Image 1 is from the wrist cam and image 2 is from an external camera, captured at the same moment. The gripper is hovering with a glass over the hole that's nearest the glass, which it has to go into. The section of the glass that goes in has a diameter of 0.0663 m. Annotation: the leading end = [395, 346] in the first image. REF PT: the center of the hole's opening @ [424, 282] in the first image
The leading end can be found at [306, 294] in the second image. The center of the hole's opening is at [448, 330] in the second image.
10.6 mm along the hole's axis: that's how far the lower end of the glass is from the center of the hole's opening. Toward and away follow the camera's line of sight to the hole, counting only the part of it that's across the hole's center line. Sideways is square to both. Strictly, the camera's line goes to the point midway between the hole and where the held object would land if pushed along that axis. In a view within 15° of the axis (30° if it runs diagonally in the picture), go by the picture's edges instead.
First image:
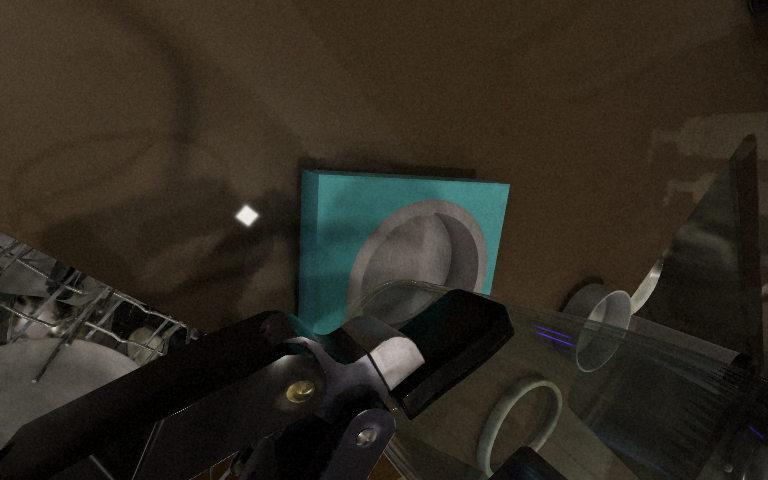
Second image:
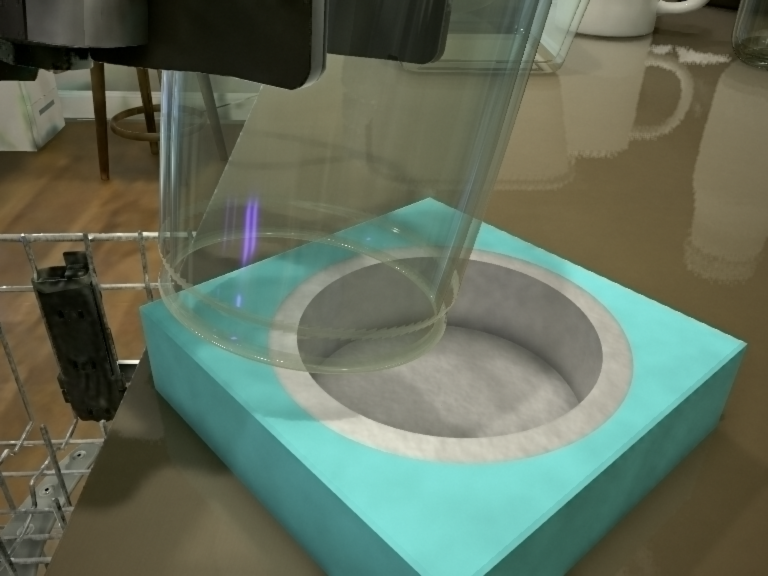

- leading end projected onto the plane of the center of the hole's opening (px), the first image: [384, 334]
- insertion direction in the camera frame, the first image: [-0.47, -0.26, 0.85]
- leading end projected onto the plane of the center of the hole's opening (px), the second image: [308, 332]
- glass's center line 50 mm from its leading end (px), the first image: [475, 395]
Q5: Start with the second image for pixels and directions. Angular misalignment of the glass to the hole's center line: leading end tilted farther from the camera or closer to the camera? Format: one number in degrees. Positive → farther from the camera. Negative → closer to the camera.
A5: -6
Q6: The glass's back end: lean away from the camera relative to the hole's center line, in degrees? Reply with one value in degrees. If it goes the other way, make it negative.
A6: 6
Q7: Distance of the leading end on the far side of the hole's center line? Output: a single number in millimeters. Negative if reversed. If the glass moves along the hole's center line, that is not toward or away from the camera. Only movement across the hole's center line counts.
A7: -1.9
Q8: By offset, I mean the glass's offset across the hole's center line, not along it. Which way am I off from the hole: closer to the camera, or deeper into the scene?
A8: Closer to the camera.
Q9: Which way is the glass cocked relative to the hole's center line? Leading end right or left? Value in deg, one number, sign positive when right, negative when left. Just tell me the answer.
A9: -11
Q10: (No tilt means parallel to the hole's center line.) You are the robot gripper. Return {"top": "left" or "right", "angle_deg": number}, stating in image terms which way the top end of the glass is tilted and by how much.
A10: {"top": "right", "angle_deg": 11}
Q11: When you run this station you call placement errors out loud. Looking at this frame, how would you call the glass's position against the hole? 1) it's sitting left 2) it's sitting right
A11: 1
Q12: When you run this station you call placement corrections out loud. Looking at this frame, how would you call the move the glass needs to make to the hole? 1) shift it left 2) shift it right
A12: 2
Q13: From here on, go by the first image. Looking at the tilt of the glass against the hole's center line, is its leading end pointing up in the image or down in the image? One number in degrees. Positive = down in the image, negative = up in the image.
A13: 11
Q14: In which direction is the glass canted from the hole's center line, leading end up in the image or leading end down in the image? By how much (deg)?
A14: down, 11°
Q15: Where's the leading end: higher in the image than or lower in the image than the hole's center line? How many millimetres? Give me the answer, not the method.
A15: lower, 32.9 mm
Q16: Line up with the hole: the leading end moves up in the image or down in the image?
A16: up
